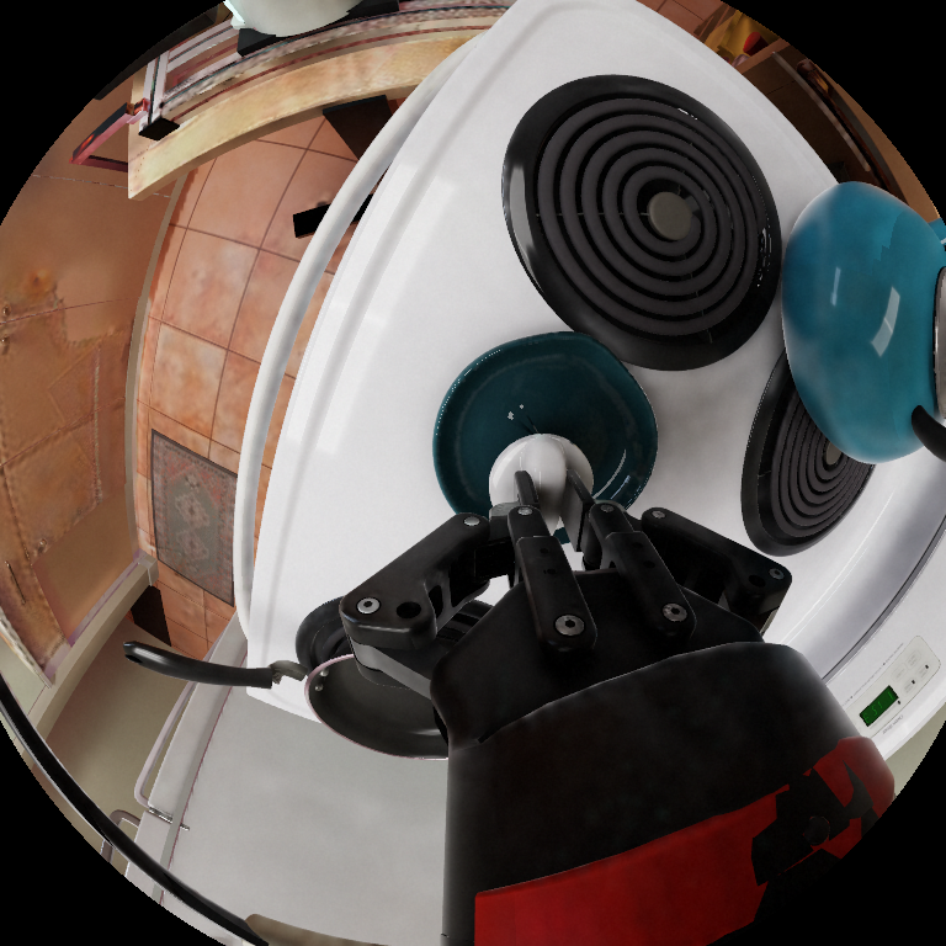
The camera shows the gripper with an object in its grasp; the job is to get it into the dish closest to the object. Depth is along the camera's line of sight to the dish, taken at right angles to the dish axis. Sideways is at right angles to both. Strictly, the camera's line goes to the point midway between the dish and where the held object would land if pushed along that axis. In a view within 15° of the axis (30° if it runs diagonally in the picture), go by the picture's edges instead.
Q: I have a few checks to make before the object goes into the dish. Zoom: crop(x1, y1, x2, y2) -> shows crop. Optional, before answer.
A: crop(310, 240, 750, 680)
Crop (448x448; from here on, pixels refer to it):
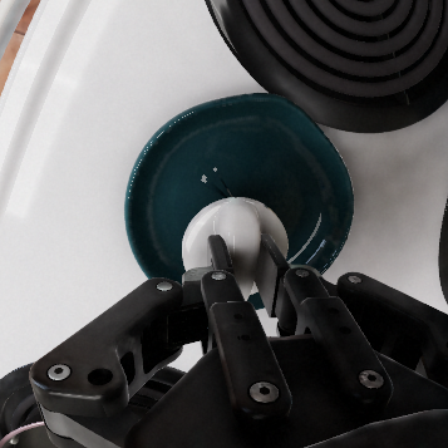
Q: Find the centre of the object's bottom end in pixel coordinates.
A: (234, 247)
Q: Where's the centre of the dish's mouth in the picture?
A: (247, 218)
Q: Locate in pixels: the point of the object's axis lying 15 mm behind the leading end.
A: (240, 261)
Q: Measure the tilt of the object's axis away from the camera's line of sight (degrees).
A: 27°
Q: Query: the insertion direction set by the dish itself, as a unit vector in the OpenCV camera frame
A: [-0.03, -0.44, 0.90]
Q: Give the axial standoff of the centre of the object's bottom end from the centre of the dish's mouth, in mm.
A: 21 mm
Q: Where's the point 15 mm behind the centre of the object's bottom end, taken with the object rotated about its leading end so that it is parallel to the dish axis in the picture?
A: (240, 263)
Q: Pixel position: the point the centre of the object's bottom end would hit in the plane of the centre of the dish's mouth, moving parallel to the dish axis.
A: (226, 229)
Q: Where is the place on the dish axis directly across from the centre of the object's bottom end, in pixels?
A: (257, 235)
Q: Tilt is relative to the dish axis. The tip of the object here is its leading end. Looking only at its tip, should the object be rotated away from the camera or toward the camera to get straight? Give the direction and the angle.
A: Toward the camera, 3°
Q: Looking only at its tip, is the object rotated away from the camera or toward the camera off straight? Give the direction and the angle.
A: Away from the camera, 3°
